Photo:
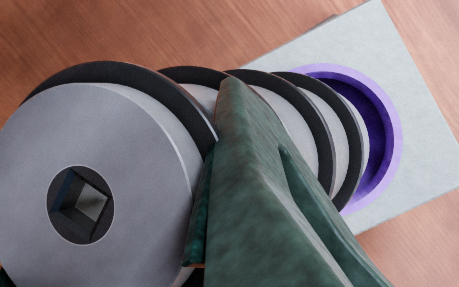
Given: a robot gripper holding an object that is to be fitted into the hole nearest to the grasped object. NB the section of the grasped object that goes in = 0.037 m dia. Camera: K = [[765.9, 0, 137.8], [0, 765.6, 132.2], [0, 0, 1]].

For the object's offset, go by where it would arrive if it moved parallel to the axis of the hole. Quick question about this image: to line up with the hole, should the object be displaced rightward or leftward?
It should be displaced rightward.
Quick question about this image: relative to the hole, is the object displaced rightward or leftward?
It's displaced leftward.
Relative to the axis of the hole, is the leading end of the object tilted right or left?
right
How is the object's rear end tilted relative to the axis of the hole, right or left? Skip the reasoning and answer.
left
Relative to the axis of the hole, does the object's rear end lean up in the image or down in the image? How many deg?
4° down
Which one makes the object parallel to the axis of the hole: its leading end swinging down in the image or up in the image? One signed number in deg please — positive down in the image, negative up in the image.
+4
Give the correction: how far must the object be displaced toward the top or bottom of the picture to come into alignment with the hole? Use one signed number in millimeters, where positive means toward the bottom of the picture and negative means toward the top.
-1.6 mm
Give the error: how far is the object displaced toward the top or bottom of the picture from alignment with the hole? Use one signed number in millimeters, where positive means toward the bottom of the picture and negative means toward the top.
+1.6 mm
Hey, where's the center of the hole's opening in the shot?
[321, 140]
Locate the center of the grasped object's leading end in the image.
[307, 145]
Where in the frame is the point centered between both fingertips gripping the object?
[155, 155]
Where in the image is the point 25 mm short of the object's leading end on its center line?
[283, 152]
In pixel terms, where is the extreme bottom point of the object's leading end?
[308, 206]
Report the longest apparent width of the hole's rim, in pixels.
143
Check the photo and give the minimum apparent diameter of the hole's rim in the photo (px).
138
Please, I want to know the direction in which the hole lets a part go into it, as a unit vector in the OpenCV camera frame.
[0.22, 0.01, 0.98]
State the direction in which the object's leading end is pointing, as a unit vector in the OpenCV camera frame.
[0.46, -0.05, 0.89]
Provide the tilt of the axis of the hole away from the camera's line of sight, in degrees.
1
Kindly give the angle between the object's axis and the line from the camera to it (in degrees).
15
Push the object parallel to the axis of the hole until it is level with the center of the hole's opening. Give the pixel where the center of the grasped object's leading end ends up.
[307, 145]
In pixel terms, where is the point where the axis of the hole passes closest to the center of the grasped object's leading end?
[321, 140]
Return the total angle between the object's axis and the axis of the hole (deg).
15
